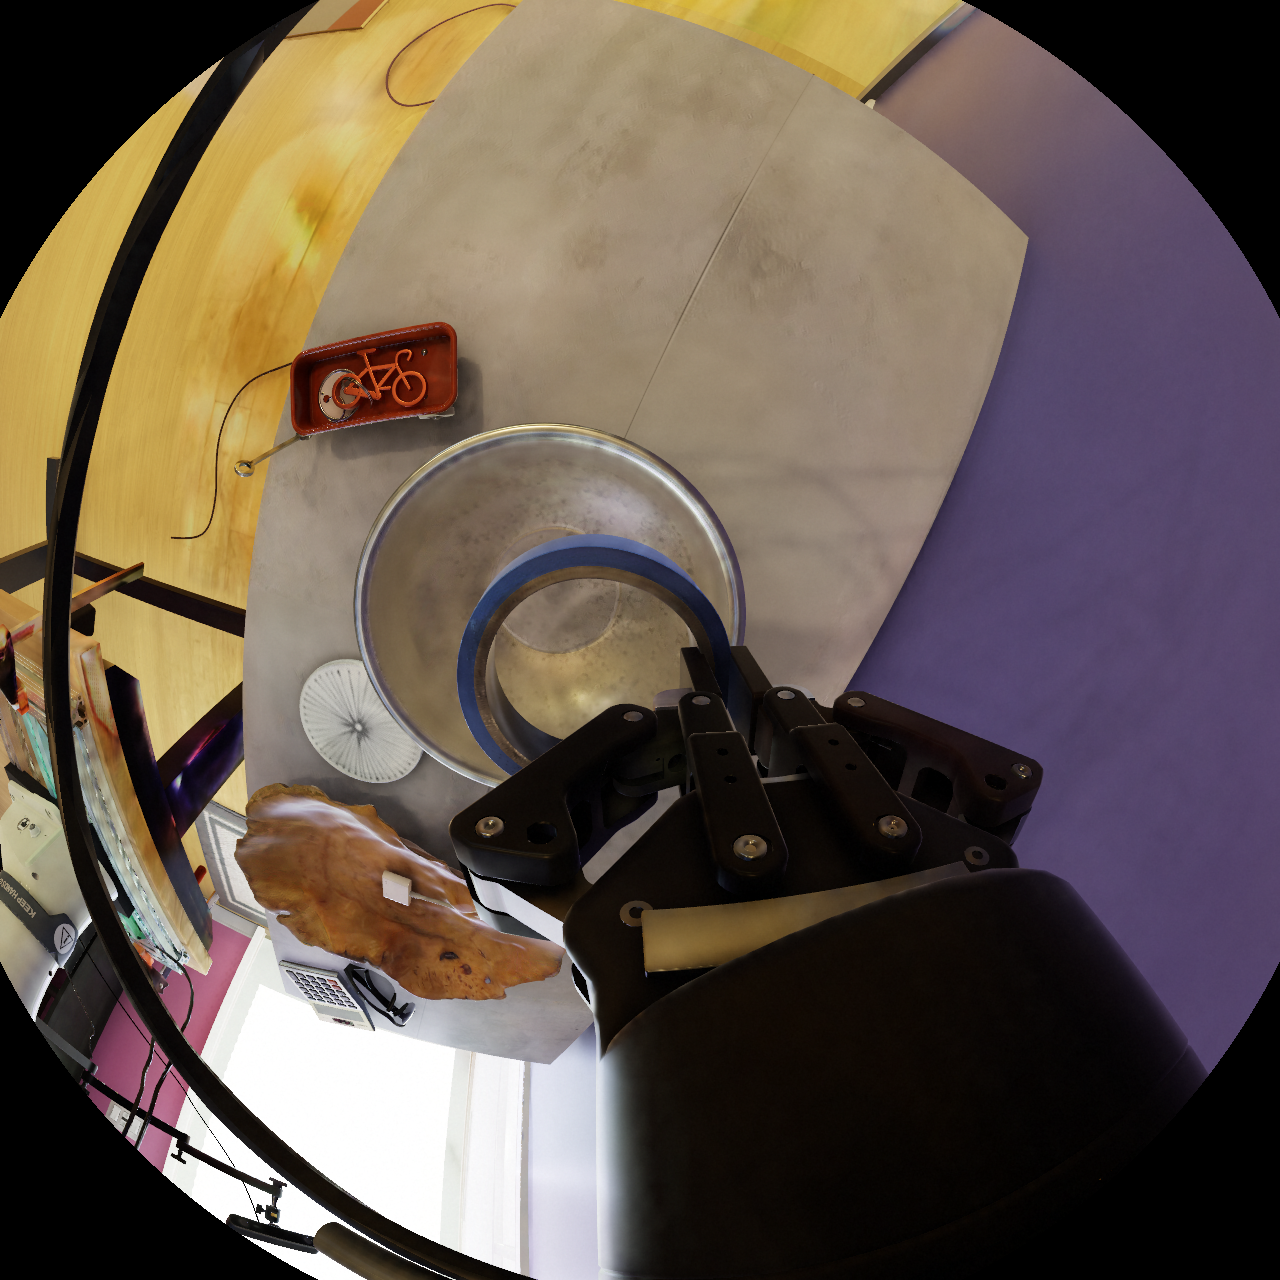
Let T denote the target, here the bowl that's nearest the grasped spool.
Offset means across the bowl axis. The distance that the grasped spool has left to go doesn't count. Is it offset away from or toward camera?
Toward
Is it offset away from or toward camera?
Toward
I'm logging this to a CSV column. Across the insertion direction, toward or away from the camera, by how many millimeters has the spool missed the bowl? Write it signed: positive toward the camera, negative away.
13.1
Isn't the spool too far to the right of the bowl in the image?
Yes
